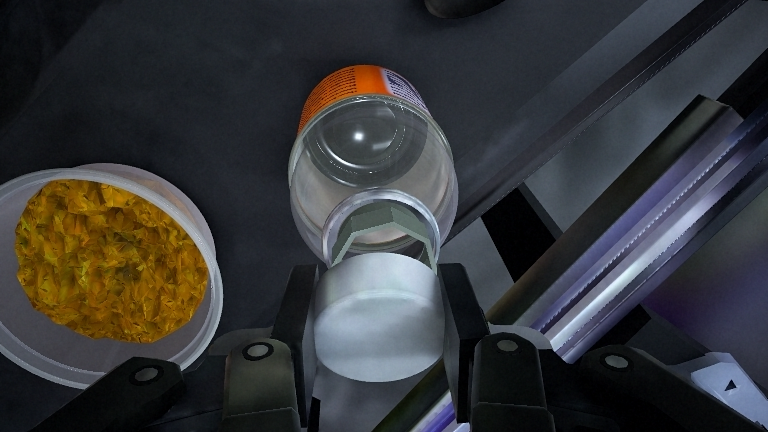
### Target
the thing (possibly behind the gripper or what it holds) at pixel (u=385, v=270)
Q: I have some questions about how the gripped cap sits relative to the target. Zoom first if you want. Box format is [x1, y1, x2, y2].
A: [260, 182, 510, 432]
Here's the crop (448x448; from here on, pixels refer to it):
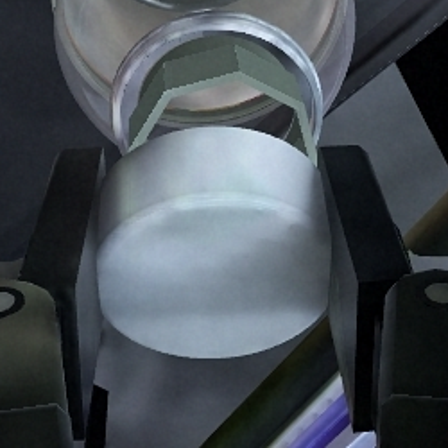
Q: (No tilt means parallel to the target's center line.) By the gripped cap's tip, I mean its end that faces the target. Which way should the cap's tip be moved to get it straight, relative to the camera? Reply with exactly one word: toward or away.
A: away
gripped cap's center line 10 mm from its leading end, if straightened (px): [216, 252]
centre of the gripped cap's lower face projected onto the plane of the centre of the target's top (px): [209, 185]
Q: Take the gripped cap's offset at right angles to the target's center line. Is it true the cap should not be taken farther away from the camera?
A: Yes
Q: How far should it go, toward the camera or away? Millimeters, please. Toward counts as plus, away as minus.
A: +4 mm
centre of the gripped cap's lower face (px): [211, 212]
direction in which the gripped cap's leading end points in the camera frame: [-0.05, -0.63, 0.77]
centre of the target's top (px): [225, 158]
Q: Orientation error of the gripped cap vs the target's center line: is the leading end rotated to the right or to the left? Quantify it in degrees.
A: right, 2 degrees
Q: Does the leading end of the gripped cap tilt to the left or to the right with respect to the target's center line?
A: right
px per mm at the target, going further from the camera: 5.8
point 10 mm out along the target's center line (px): [230, 193]
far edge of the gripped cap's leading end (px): [222, 287]
